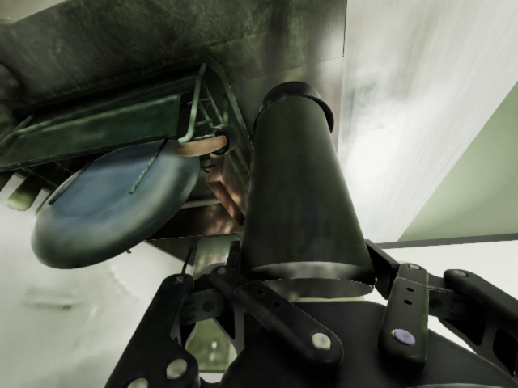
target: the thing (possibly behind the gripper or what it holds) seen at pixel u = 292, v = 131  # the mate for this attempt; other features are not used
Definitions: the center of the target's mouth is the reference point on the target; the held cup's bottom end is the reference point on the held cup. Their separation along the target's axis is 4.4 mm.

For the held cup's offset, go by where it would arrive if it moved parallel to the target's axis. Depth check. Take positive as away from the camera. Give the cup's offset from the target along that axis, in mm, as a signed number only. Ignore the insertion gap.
-9
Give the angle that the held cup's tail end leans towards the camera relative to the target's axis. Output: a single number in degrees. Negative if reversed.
1.3
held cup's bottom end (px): x=290, y=127
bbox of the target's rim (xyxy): [255, 96, 331, 157]
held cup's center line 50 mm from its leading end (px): x=293, y=163
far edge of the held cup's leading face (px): x=293, y=151
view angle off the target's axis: 41.1°
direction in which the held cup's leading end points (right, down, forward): [0.02, -0.82, 0.57]
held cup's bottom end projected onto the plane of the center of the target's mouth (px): x=290, y=124
